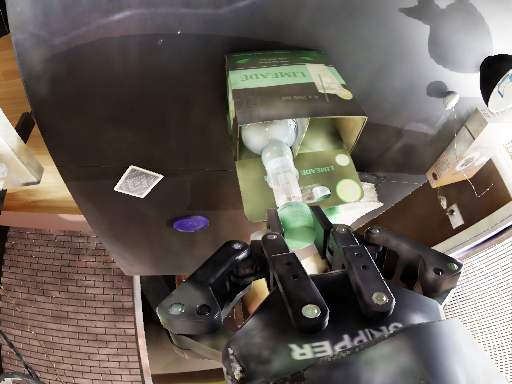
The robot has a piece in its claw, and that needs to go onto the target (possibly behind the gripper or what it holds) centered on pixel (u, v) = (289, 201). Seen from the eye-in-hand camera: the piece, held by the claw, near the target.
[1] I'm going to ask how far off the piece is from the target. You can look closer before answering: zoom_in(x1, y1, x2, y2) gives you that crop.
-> zoom_in(240, 190, 340, 290)
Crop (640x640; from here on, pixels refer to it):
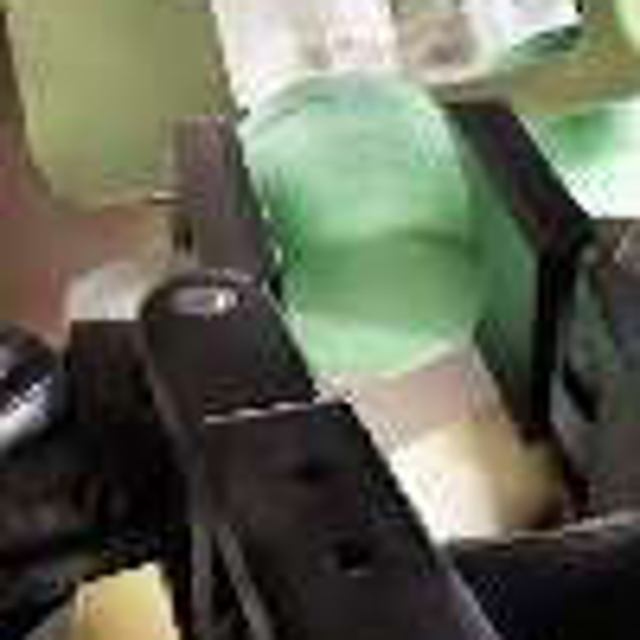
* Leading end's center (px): [336, 154]
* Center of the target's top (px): [315, 74]
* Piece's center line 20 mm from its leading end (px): [369, 292]
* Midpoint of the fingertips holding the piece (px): [336, 191]
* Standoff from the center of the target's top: 11 mm
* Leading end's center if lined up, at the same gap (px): [337, 159]
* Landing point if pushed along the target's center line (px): [313, 68]

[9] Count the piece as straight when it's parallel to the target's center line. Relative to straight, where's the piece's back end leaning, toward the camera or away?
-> It's leaning toward the camera.
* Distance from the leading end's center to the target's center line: 2 mm
